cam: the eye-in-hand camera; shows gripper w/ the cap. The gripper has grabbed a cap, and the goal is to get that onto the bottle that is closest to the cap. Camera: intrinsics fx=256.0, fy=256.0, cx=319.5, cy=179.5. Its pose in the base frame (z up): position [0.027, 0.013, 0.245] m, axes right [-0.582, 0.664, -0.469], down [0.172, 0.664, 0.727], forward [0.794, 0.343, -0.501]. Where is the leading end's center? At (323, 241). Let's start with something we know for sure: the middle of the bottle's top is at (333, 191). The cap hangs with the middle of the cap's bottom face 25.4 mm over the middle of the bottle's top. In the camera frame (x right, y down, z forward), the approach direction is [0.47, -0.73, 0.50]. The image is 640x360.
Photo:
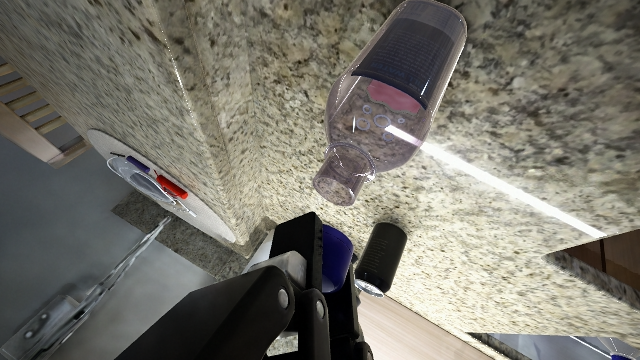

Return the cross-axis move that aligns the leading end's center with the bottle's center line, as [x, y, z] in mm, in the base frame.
[1.5, -9.0, 0.0]

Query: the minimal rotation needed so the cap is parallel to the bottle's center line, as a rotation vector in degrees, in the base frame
[0, 14, 0]

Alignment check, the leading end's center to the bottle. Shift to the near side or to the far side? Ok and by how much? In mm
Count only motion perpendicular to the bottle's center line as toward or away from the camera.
3.1 mm to the near side

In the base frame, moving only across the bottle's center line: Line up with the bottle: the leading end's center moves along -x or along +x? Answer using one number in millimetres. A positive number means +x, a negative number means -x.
+1.5

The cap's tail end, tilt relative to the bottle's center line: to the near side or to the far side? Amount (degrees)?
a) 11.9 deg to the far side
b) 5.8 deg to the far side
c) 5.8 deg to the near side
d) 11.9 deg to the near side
d
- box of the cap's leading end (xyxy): [295, 221, 353, 259]
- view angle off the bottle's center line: 60.5 deg
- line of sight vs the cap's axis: 59.7 deg
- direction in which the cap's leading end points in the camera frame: [0.31, -0.67, 0.68]
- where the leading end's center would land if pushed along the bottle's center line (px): (345, 201)
